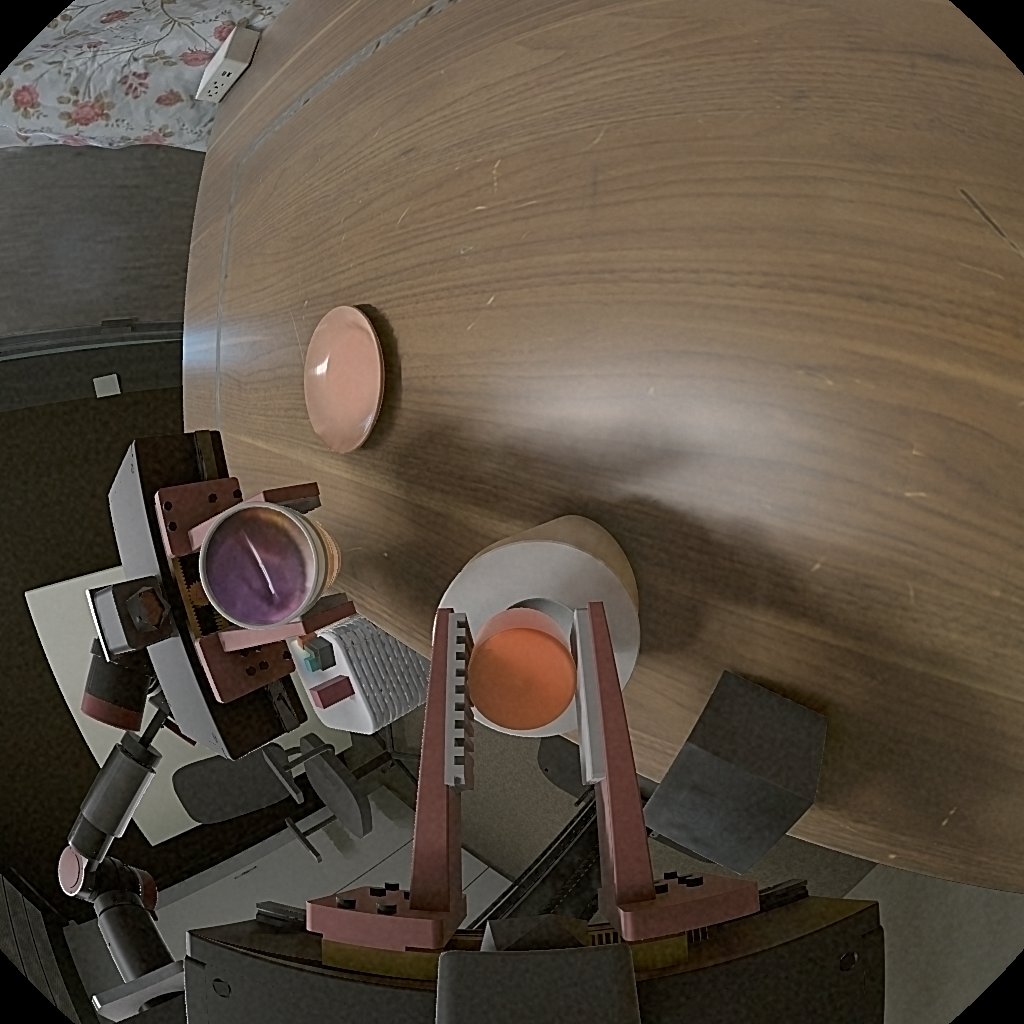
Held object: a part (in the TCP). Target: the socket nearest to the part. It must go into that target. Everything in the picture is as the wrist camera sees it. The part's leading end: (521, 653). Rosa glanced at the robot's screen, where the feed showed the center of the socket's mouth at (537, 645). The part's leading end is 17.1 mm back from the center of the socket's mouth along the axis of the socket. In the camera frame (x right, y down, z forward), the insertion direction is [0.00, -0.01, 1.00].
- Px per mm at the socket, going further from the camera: 2.9
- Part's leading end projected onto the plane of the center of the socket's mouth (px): (519, 637)
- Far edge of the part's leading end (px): (527, 696)
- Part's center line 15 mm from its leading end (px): (521, 670)
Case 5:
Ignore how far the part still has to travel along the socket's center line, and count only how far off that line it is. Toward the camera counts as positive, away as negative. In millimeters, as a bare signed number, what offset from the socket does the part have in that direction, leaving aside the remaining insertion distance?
3.4
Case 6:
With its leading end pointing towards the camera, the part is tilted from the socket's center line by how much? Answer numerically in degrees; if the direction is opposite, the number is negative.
-1.4
